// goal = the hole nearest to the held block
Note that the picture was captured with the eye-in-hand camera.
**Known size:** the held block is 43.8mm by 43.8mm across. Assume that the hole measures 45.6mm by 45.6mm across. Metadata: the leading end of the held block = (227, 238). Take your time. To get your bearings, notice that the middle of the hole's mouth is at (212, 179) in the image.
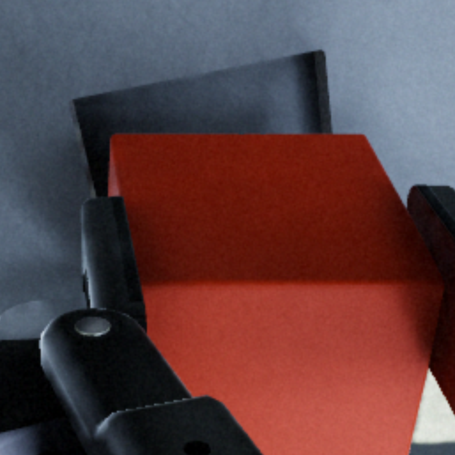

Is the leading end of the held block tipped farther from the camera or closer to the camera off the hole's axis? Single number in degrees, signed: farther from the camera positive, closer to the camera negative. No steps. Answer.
3.7

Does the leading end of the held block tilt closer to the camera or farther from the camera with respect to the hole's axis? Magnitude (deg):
farther, 3.7°

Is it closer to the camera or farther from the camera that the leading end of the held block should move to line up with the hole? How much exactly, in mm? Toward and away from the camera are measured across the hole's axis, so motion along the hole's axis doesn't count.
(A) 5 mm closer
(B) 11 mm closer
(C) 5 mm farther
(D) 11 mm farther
A

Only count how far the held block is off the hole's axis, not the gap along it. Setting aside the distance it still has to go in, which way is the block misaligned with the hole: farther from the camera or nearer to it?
Farther

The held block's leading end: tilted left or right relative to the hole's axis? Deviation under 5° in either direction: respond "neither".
neither

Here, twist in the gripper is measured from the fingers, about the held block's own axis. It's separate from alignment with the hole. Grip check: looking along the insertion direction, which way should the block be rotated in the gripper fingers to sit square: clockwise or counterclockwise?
Counterclockwise

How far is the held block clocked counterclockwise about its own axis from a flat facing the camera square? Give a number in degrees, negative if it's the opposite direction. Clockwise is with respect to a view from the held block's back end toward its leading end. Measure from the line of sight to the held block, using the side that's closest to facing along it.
-18.2

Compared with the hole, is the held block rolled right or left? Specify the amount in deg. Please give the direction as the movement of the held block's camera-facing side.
right, 13.1°

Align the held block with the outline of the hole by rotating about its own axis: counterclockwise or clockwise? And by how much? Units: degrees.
counterclockwise, 13.1°

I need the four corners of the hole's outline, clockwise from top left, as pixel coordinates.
(67, 100), (324, 48), (343, 250), (114, 292)

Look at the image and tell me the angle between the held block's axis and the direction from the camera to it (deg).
35.1°

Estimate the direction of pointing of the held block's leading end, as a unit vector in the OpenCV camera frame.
[-0.03, -0.50, 0.86]

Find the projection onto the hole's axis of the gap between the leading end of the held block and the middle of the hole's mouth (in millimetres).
12 mm

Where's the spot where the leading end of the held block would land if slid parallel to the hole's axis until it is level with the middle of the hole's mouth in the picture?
(217, 200)

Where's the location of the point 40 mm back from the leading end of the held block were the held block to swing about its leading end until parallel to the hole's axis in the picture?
(267, 401)

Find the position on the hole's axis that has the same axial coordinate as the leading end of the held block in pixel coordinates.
(221, 217)
